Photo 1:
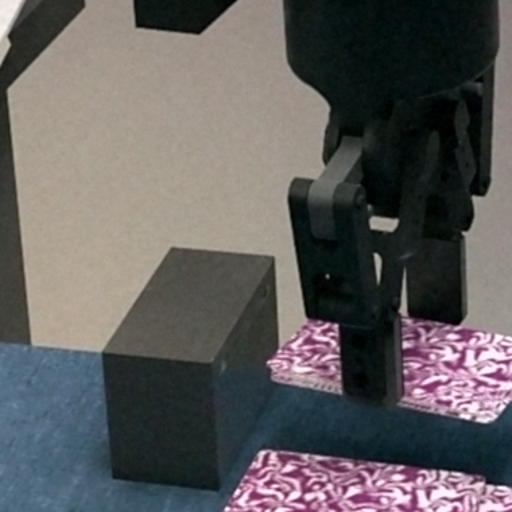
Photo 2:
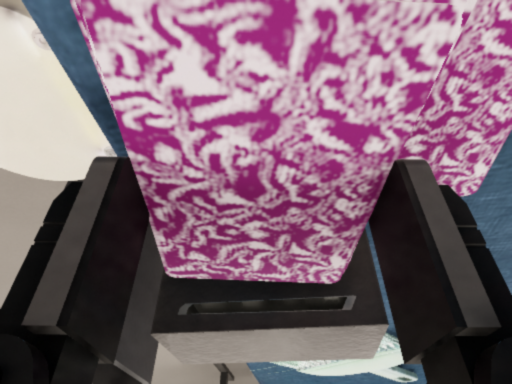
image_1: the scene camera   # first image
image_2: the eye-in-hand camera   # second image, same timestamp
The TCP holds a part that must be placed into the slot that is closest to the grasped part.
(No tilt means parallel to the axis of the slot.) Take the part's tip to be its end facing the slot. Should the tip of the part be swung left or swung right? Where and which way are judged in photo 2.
It should be swung right.
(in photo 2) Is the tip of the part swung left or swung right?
It's swung left.
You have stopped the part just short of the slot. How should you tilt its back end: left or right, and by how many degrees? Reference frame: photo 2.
Left, 8°
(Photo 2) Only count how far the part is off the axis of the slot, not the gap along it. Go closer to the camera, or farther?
Closer.
